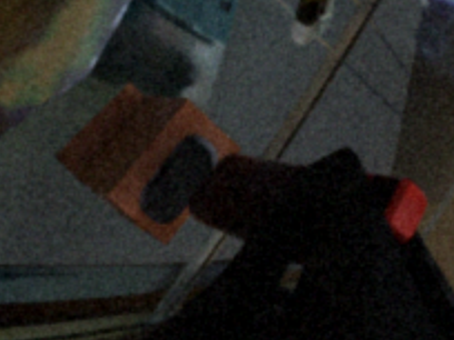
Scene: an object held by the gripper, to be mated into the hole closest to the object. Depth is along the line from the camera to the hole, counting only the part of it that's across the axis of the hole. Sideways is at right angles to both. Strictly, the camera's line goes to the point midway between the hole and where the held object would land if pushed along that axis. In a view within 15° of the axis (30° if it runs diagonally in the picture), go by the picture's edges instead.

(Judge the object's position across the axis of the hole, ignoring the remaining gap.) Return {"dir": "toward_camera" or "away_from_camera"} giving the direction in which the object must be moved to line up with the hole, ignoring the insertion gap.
{"dir": "toward_camera"}

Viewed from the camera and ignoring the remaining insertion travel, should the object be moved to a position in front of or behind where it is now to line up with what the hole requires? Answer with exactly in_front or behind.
in_front

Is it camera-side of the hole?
No.
